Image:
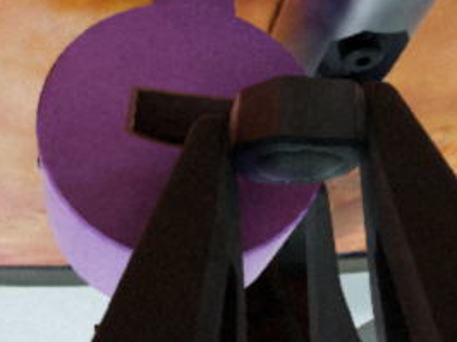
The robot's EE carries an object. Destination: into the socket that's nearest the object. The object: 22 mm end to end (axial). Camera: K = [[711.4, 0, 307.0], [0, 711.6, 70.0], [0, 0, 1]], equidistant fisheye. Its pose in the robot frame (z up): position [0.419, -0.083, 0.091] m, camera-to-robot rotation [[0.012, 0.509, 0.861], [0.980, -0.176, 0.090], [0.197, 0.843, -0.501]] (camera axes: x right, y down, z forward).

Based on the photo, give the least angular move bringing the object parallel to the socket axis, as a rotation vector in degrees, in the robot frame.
[-4, -13, -7]
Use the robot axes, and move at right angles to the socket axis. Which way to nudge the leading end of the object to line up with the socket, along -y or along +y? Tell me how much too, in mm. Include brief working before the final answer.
Move right ≈ -13.7 mm, along [0.26, 0.85, 0.46]
Move to the far side ≈ 8.2 mm, along [0.13, 0.44, -0.89]
y: -13.7 × 0.85 + 8.2 × 0.44 = -8.0 mm
Final answer: -y, 8.0 mm
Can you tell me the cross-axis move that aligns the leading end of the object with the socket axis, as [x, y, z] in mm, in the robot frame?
[-2.4, -8.1, -13.6]
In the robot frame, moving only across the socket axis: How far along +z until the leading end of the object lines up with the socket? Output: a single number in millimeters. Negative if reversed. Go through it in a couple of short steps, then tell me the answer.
Move right ≈ -13.7 mm, along [0.26, 0.85, 0.46]
Move to the far side ≈ 8.2 mm, along [0.13, 0.44, -0.89]
z: -13.7 × 0.46 + 8.2 × -0.89 = -13.6 mm
Final answer: -13.6
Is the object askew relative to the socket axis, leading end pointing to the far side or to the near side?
Far side
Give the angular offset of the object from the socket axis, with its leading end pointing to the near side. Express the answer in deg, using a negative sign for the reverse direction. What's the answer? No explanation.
-15
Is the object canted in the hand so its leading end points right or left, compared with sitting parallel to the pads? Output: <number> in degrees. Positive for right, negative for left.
-12
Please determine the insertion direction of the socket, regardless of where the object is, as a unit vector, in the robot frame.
[0.96, -0.29, 0.00]
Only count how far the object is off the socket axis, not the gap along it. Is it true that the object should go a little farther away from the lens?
Yes
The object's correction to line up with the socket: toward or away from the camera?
Away
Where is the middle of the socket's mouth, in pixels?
(186, 120)
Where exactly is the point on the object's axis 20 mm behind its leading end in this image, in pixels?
(314, 115)
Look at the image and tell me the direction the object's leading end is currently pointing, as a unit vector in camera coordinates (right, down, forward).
[-0.20, 0.33, 0.92]
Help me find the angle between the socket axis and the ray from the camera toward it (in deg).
30°
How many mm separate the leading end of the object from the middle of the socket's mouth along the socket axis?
14.1 mm
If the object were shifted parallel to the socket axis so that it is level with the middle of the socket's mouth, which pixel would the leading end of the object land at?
(256, 201)
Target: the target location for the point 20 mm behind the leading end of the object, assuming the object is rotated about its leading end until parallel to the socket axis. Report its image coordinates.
(328, 71)
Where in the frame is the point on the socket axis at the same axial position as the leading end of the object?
(200, 67)
